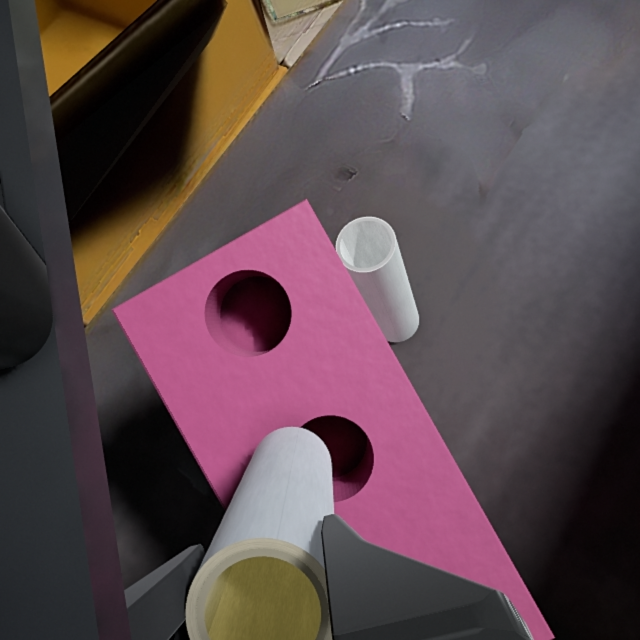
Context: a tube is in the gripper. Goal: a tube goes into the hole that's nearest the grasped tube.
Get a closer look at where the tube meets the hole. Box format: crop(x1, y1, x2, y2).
crop(120, 340, 410, 630)
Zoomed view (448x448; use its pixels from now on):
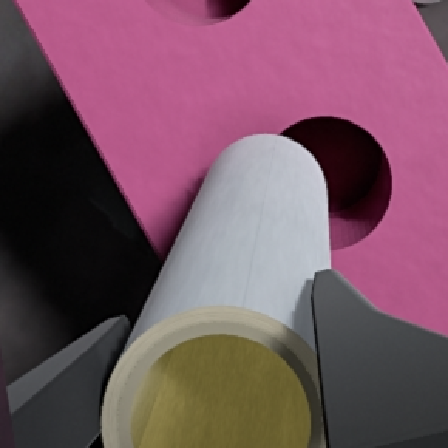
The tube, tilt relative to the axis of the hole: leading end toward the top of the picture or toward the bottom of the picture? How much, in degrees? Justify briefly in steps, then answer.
Leading end at (265, 195)
50 mm back along its center line: (251, 263)
If it were straight, that would be at (252, 259)
The difference has a component of 4.3 px toward the bottom of the picture
At about 5.42 px/mm, that's 4.3 / 5.42 = 0.8 mm
Its tail end leans asin(0.8 / 50) = 1° that way, so its leading end points toward the top of the picture
Answer: 1° up
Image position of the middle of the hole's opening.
(325, 183)
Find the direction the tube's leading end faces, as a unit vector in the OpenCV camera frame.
[0.00, -0.02, 1.00]
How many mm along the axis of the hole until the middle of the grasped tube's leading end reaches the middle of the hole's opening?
Can't tell exactly when looking along the axis: probably 6 to 32 mm. A side view would help.
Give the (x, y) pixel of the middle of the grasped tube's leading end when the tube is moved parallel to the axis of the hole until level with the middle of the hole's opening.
(268, 180)
